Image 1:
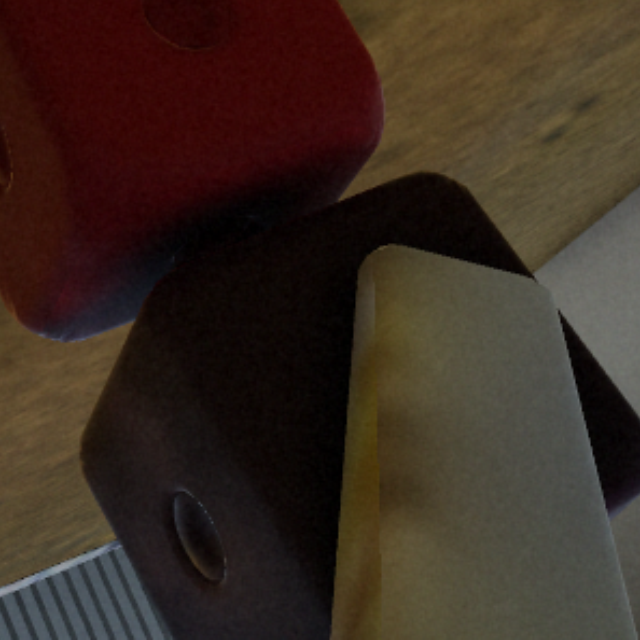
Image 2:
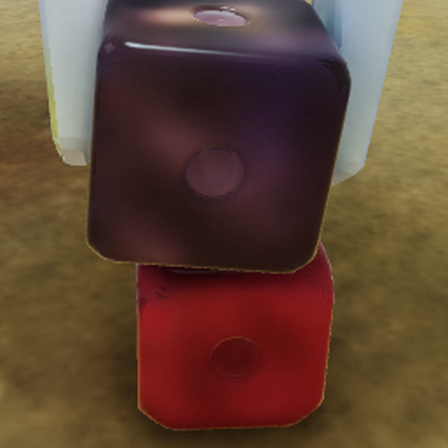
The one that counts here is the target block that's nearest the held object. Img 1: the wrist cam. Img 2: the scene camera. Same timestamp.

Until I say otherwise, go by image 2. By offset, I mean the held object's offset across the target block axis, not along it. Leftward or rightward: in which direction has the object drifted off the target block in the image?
Leftward
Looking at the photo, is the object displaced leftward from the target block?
Yes
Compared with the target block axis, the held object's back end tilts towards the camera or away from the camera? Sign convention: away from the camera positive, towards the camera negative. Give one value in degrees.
-3
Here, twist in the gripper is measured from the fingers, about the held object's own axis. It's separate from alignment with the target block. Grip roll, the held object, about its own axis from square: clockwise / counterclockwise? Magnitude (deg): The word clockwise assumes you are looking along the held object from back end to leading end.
1° counterclockwise
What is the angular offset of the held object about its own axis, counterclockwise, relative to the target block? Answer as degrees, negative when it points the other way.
-1
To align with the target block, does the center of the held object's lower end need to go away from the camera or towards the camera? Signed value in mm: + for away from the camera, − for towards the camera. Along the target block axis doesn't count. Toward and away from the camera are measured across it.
4.6
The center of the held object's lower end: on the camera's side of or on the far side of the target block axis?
Camera's side
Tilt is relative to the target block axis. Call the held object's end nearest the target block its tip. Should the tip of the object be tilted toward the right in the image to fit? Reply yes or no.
yes
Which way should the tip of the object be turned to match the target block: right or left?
Right
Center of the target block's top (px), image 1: (216, 243)
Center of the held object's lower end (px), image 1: (251, 300)
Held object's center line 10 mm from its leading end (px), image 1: (305, 385)
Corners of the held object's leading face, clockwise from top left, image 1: (145, 269), (445, 148), (329, 324), (63, 448)
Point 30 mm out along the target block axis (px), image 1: (367, 536)
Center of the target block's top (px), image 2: (228, 225)
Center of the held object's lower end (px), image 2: (195, 213)
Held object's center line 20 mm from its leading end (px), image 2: (208, 108)
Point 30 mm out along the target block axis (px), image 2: (235, 66)
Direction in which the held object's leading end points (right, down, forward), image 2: [-0.11, 0.90, 0.43]
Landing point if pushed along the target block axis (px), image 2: (194, 237)
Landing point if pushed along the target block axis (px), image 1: (230, 261)
